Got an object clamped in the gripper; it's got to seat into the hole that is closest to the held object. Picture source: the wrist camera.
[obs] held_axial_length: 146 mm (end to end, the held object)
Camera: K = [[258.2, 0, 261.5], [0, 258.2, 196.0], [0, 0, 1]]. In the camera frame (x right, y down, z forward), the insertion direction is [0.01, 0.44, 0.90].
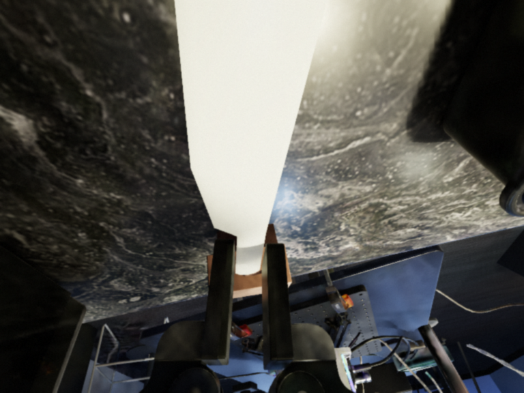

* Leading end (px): (247, 273)
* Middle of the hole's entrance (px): (252, 273)
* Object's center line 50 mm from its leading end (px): (247, 250)
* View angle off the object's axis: 10°
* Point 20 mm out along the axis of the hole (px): (251, 267)
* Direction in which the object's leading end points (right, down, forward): [-0.04, 0.44, 0.90]
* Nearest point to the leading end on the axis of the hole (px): (250, 265)
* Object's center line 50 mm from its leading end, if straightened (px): (239, 250)
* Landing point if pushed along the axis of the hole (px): (250, 280)
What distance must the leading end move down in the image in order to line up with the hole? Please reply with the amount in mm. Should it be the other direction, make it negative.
-4.2
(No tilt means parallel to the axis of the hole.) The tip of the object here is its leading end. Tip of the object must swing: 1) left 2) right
2
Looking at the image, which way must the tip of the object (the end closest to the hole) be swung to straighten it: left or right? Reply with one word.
right
